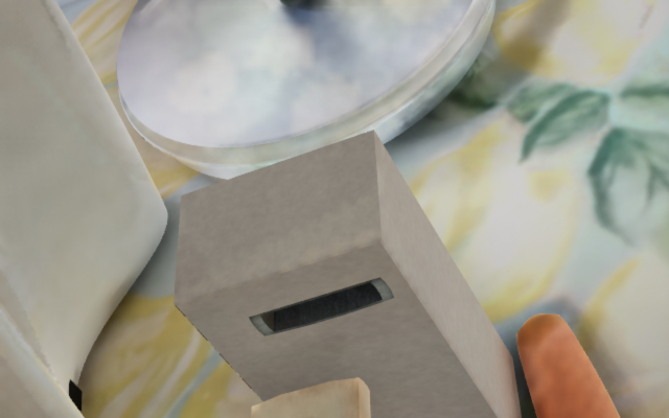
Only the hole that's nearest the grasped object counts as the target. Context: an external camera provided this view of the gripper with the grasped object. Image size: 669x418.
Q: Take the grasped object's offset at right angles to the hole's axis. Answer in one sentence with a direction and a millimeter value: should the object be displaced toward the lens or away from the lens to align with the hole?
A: It should be displaced 4 mm toward the lens.

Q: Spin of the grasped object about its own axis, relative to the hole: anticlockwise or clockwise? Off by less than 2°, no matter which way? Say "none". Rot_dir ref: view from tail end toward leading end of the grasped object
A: none

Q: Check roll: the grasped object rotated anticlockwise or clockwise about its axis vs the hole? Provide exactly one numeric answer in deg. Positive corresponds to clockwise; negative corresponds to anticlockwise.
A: -1

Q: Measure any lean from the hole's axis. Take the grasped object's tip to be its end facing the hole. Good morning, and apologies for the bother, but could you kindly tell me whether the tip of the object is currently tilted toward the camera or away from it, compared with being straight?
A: Away

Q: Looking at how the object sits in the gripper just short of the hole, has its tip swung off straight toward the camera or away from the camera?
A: Its tip has swung 2° away from the camera.

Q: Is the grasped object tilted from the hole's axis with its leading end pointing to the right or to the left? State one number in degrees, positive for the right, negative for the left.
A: 2

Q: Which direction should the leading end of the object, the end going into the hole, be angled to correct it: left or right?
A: left

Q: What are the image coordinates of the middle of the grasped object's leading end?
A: (309, 393)

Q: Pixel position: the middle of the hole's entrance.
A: (321, 308)

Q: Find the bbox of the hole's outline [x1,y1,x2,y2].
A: [263, 283, 380, 330]

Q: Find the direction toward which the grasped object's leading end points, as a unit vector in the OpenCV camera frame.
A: [0.00, -0.72, 0.69]

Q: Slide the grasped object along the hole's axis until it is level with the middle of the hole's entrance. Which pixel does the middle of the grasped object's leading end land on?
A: (308, 319)
